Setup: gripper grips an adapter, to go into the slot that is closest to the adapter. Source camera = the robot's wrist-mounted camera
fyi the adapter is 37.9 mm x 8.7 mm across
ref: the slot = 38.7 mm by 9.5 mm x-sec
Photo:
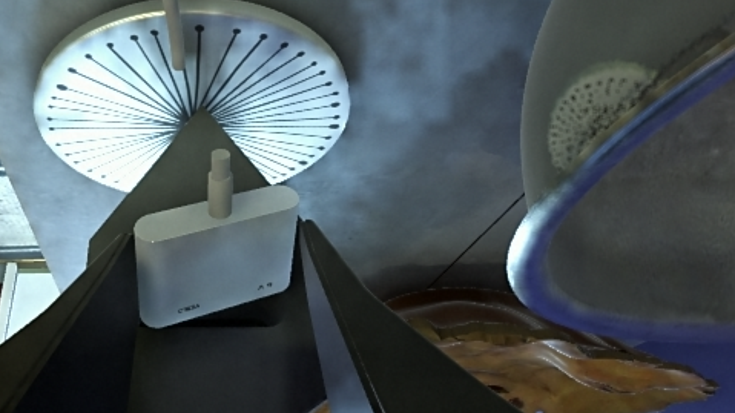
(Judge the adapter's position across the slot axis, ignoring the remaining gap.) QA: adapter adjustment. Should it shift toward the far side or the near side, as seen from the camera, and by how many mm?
Near side, 1.0 mm
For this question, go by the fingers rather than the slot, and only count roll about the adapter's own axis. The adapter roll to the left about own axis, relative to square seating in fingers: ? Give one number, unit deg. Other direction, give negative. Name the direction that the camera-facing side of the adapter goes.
-23
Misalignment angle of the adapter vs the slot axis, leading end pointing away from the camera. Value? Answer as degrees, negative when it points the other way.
-22
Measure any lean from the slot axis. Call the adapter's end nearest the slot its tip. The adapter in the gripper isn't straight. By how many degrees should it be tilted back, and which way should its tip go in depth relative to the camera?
22°, tip away from the camera
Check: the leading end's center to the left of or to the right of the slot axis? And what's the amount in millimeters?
Right, 1.7 mm
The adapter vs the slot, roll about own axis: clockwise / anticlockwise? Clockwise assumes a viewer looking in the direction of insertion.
Anticlockwise
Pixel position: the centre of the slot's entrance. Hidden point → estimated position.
[207, 307]
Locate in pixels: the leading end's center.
[216, 295]
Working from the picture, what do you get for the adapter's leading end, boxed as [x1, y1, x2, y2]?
[140, 267, 288, 327]
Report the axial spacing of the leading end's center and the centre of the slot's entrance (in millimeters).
6.7 mm
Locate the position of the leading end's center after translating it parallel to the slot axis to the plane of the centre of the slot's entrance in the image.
[215, 304]
